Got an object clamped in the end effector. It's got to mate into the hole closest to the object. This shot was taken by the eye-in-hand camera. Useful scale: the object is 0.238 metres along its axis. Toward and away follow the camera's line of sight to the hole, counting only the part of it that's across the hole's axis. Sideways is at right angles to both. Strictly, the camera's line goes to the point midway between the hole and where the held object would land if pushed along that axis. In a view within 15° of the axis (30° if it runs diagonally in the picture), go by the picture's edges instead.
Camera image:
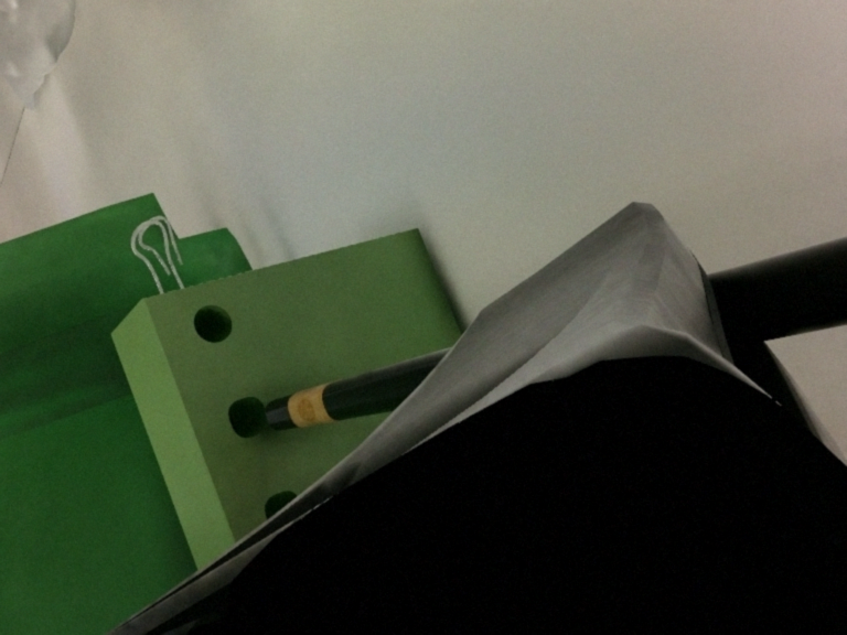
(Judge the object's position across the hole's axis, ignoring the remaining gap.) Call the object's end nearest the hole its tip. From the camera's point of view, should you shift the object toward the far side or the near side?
The near side
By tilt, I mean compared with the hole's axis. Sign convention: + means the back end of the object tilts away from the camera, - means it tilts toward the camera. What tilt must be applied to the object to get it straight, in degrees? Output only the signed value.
+8
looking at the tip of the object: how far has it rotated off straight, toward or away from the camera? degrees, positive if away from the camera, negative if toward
+8°
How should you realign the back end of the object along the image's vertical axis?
Tilt it up
